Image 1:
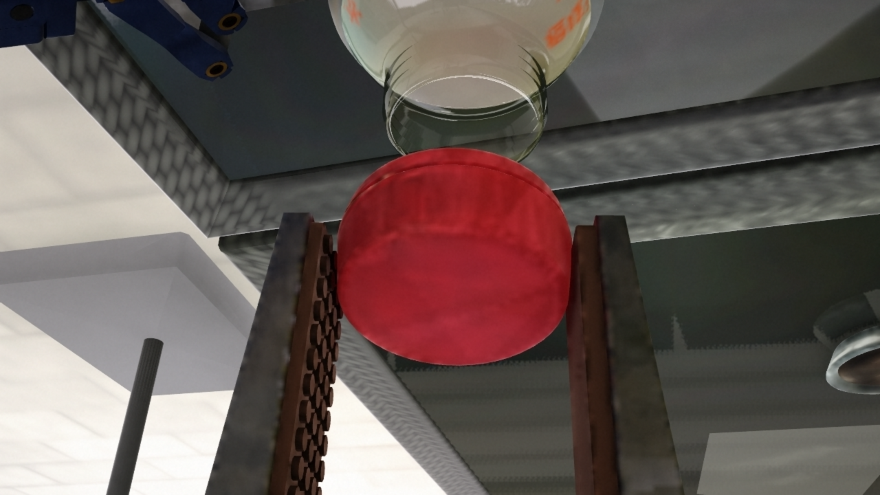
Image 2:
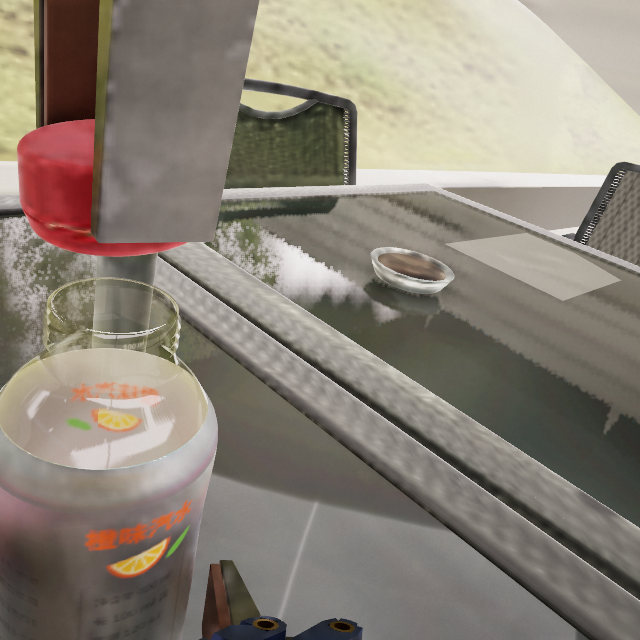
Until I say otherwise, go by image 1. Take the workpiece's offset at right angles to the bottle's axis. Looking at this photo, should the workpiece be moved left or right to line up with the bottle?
It should be moved right.

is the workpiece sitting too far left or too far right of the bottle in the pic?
too far left

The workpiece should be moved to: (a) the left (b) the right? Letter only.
b

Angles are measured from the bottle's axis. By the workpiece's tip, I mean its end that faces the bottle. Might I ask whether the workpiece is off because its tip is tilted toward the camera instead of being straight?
No

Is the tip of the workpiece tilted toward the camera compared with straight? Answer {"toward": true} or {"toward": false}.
{"toward": false}

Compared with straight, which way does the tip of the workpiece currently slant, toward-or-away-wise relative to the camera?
Away from the camera
